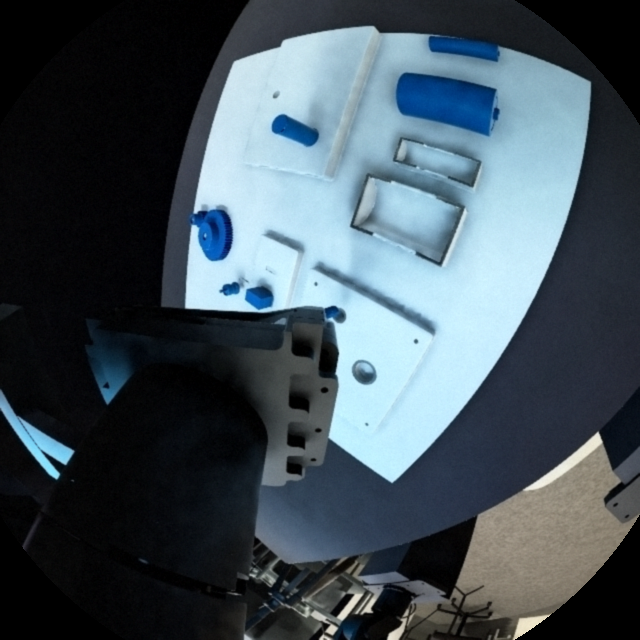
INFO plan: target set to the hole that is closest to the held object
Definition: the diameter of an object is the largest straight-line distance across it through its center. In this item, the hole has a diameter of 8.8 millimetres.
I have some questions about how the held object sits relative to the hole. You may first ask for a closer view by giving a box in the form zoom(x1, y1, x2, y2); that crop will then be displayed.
zoom(270, 240, 370, 340)
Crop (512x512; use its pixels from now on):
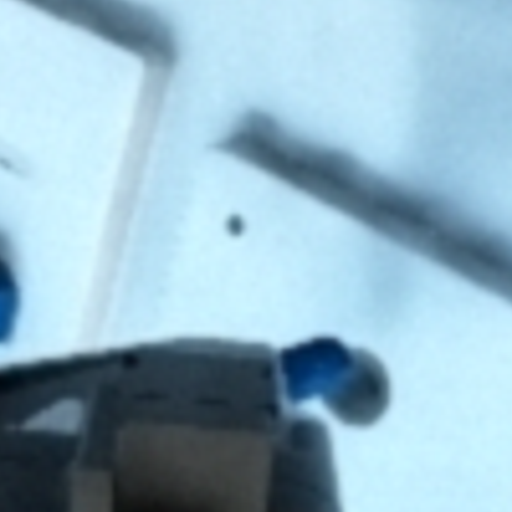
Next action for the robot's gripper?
Swing the held object's rear end 7° closer to the camera, pivoting on its leading end. Move the held object 4.7 mm down in the image and 5.4 mm farther from the camera. Then guide it straight in.
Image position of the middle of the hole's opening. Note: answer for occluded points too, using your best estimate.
(354, 387)
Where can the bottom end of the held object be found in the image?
(331, 362)
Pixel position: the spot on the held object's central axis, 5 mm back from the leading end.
(308, 370)
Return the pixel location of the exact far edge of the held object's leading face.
(312, 370)
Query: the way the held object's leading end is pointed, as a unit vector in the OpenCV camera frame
[0.67, -0.25, 0.69]
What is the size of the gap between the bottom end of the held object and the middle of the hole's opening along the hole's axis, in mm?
10.9 mm
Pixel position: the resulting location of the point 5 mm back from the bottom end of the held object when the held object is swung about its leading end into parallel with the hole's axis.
(311, 369)
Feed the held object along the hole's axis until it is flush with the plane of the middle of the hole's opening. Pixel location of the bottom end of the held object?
(370, 347)
